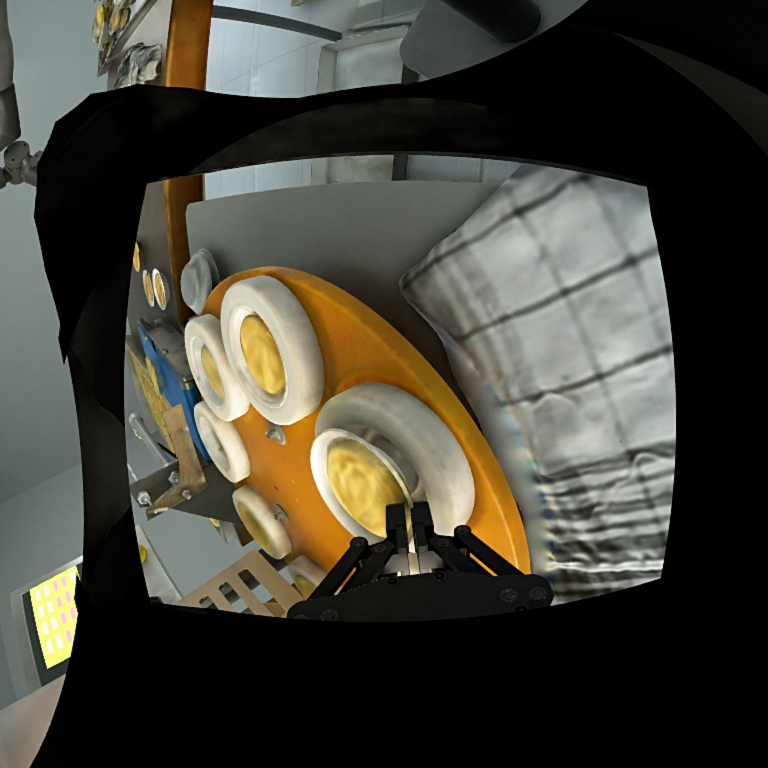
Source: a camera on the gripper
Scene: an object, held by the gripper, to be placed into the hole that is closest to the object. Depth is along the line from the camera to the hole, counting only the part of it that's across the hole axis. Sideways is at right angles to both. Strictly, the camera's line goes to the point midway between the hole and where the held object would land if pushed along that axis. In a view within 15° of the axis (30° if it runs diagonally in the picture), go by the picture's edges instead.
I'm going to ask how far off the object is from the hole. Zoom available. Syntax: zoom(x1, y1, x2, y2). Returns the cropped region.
zoom(250, 330, 480, 560)
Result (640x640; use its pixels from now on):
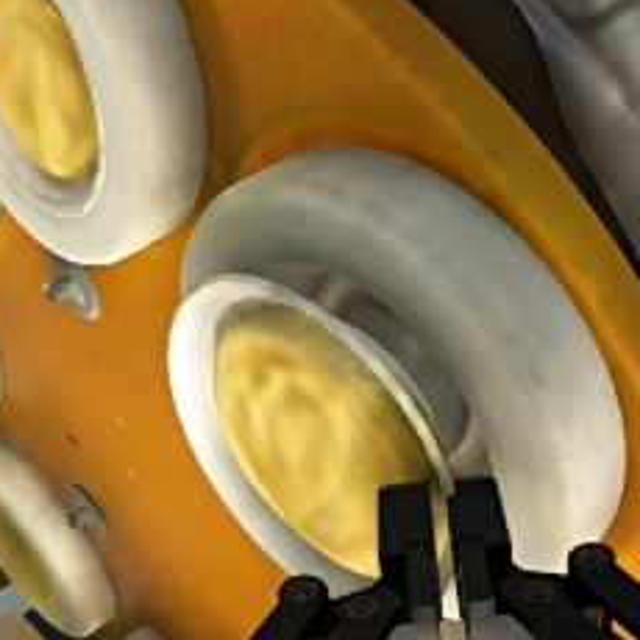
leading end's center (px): (351, 420)
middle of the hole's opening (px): (351, 423)
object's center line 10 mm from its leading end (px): (316, 446)
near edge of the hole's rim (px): (437, 358)
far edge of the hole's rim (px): (286, 472)
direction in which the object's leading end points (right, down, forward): [0.65, -0.34, 0.68]
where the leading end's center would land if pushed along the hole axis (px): (359, 414)
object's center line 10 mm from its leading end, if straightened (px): (315, 447)

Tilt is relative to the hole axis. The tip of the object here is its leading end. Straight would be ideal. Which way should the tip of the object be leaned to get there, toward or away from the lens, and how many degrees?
Toward the lens, 2°

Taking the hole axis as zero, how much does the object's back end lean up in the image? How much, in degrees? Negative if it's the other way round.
0

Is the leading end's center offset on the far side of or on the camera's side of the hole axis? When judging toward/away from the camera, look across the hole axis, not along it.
camera's side
